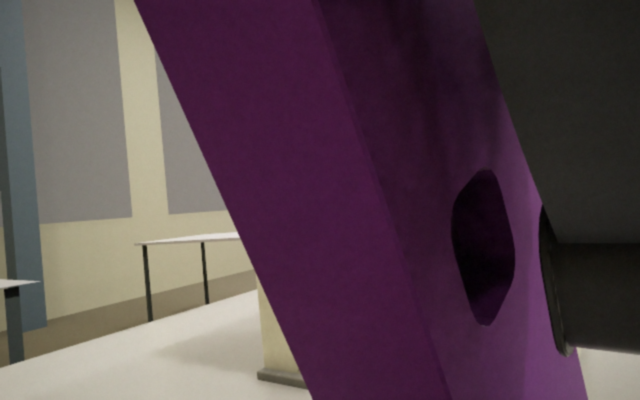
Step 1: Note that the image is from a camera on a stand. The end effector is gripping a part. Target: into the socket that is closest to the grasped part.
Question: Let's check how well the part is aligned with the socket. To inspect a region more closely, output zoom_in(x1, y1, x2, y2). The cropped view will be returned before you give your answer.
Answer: zoom_in(290, 40, 640, 390)
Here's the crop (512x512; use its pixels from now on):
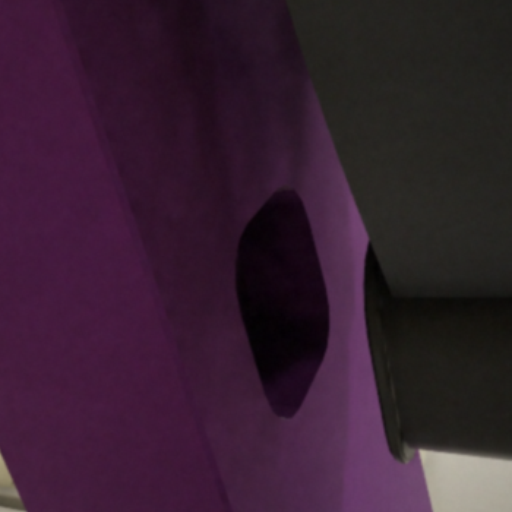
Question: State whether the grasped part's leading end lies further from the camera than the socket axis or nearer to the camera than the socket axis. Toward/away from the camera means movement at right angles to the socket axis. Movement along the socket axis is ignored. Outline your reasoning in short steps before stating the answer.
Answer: Leading end at x=383, y=322, socket at x=288, y=297
Gap along the axis ≈ 12.2 mm
Pushed straight in, it lands at x=282, y=321
Its miss has a component of 7.6 px nearer to the camera
Scale that way ≈ 2.94 px/mm
Offset = 7.6 / 2.94 = 2.6 mm
Final answer: nearer
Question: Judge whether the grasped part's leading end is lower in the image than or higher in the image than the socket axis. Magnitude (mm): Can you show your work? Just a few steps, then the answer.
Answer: Leading end at x=383, y=322, socket at x=288, y=297
Gap along the axis ≈ 12.2 mm
Pushed straight in, it lands at x=282, y=321
Its miss has a component of 23.1 px toward the bottom of the picture
Scale that way ≈ 7.51 px/mm
Offset = 23.1 / 7.51 = 3.1 mm
Final answer: 3.1 mm lower
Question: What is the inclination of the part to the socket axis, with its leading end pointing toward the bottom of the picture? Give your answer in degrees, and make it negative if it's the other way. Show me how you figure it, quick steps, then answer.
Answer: Leading end at x=383, y=322
10 mm back along its center line: x=486, y=323
If it were straight, that would be at x=485, y=323
The difference has a component of 0.8 px toward the bottom of the picture
At about 9.31 px/mm, that's 0.8 / 9.31 = 0.1 mm
Its back end leans asin(0.1 / 10) = 1° that way, so its leading end points toward the top of the picture
Final answer: -1
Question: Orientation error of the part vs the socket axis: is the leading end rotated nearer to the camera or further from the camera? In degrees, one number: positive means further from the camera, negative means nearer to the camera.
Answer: -4
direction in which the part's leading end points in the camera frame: [-0.78, 0.07, 0.62]
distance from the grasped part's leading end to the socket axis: 4.0 mm
